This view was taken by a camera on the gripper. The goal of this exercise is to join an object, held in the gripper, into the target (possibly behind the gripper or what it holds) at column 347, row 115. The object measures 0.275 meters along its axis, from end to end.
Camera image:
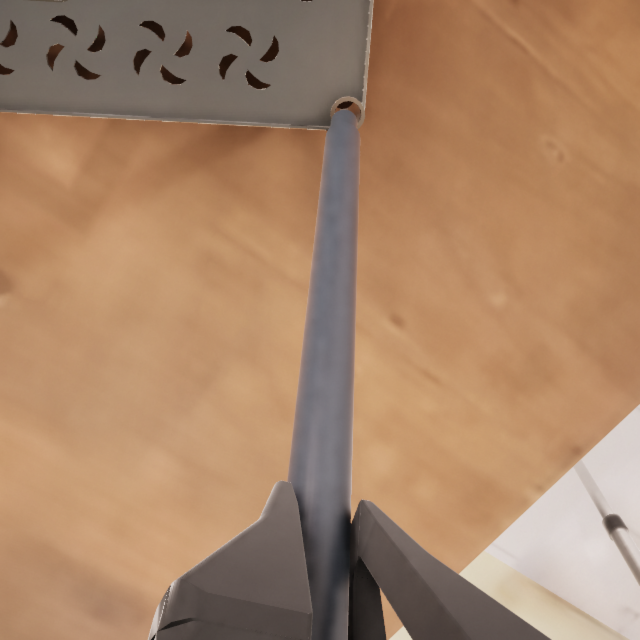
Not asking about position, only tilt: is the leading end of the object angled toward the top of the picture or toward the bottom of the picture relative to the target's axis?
up
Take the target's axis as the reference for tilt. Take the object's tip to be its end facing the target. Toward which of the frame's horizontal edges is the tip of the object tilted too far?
Toward the top edge
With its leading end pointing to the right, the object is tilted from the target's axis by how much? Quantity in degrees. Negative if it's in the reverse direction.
4
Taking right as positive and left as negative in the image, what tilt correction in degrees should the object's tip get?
-4°
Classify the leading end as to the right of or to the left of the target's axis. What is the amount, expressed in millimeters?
left, 2 mm
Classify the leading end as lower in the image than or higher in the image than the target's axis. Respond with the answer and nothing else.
lower
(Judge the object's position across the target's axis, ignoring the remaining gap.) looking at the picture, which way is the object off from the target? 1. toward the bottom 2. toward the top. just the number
1
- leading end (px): (344, 122)
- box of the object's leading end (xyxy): [331, 109, 357, 134]
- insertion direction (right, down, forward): [-0.01, -0.42, 0.91]
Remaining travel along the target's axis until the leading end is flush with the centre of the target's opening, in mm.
Unclear from nearly end-on: probably 0 to 37 mm. A look from the side would settle it.
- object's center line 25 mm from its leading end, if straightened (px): (346, 132)
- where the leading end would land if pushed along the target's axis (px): (343, 120)
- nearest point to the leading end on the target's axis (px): (348, 117)
